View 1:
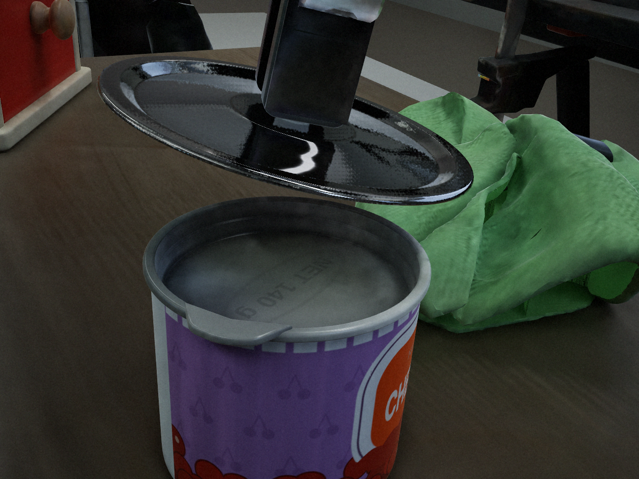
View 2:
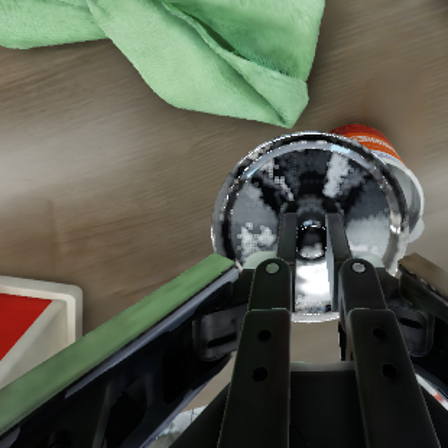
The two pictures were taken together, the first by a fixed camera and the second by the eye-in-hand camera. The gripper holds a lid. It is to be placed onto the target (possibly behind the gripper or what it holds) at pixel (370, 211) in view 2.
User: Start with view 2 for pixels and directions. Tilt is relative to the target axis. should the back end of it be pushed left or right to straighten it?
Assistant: left
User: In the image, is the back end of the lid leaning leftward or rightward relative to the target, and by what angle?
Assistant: Rightward, 2°
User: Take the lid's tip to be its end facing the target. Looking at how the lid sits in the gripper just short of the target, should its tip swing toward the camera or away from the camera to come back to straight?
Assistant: Its tip should swing 12° toward the camera.
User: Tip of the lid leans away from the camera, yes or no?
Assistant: Yes
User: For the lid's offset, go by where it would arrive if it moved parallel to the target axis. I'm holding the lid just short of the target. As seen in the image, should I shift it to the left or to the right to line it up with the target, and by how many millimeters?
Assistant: To the right, 32.7 mm
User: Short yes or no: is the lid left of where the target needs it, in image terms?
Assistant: Yes
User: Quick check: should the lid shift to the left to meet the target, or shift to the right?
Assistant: It should shift to the right.
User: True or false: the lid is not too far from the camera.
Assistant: True
